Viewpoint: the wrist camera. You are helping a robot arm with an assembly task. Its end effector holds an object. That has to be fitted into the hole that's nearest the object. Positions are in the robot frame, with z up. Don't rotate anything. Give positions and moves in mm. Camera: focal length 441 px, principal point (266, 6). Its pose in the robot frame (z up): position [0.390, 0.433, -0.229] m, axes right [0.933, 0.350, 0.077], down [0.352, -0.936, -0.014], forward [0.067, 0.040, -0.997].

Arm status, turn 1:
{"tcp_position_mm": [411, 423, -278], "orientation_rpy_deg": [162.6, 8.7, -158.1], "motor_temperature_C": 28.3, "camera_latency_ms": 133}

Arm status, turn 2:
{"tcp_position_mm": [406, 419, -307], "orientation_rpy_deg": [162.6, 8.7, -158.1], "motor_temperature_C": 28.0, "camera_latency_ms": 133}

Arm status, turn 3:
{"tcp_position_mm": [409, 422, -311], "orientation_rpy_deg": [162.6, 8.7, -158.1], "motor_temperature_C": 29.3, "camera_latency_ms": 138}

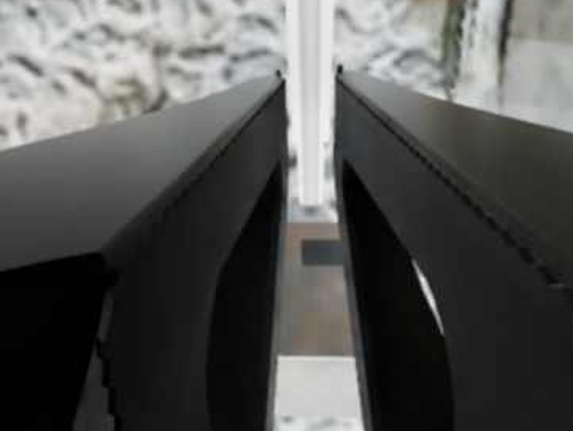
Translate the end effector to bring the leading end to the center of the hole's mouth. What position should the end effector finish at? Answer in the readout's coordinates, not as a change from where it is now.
[419, 408, -319]
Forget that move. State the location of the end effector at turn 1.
[411, 423, -278]
